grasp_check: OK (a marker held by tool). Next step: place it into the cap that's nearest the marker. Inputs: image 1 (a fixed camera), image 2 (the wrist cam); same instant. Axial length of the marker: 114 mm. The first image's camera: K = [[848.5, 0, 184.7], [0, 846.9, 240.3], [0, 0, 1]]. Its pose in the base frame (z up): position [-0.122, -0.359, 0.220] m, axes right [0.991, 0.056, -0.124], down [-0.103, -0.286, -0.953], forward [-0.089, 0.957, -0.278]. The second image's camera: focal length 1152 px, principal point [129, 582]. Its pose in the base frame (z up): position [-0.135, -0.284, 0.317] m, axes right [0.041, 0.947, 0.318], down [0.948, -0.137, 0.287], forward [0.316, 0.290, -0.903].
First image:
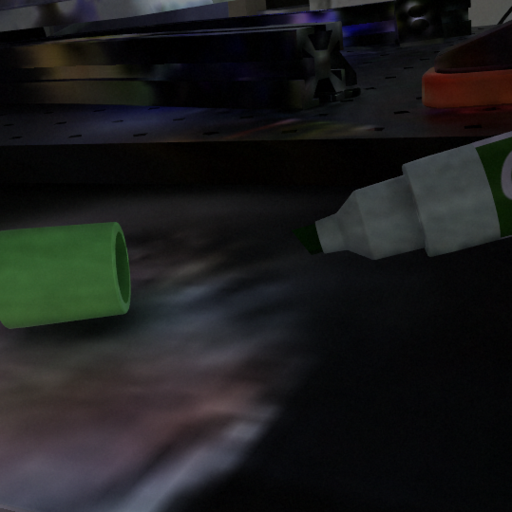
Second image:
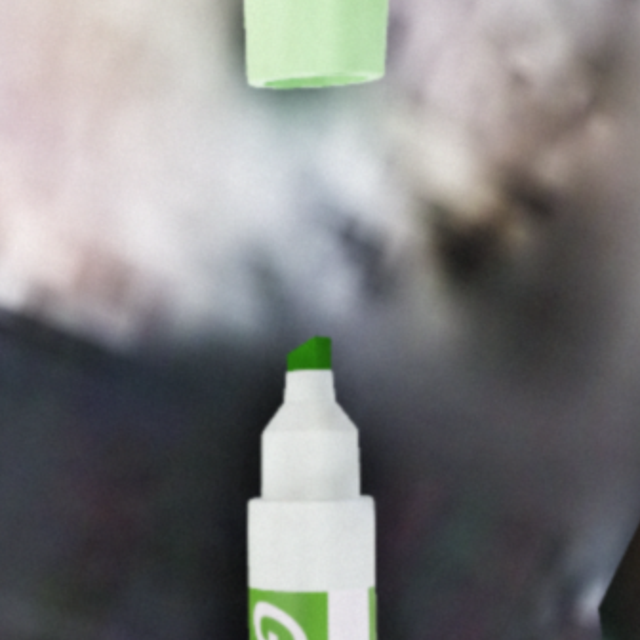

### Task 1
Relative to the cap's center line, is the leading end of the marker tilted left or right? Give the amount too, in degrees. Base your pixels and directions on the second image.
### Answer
1° left
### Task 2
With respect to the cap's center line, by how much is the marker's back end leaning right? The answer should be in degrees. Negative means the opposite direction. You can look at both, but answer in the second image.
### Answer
+1
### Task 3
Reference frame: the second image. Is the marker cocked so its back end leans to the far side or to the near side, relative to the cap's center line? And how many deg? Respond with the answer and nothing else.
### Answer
13° to the near side
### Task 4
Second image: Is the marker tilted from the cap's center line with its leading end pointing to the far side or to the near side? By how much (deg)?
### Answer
13° to the far side
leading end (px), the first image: [295, 241]
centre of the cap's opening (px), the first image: [122, 267]
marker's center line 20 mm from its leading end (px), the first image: [405, 210]
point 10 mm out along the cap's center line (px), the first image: [175, 261]
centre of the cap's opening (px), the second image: [315, 81]
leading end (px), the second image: [312, 338]
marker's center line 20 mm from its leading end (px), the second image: [314, 487]
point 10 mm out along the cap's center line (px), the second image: [314, 164]
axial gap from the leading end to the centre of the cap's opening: 3.20 cm
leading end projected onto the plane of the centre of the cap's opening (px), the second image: [314, 79]
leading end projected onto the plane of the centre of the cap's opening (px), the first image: [120, 259]
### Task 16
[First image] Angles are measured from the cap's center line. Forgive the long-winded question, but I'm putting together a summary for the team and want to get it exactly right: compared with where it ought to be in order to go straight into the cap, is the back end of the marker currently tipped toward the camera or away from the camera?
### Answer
Toward
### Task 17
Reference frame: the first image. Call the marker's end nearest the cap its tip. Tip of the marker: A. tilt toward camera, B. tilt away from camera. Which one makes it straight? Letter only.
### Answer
A
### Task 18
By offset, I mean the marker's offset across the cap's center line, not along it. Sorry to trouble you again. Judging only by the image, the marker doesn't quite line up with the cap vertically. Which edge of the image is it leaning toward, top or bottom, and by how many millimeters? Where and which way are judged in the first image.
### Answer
Top, 1.5 mm
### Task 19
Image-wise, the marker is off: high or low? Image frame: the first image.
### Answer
High
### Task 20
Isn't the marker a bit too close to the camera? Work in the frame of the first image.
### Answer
Yes
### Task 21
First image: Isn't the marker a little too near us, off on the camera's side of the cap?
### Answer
Yes
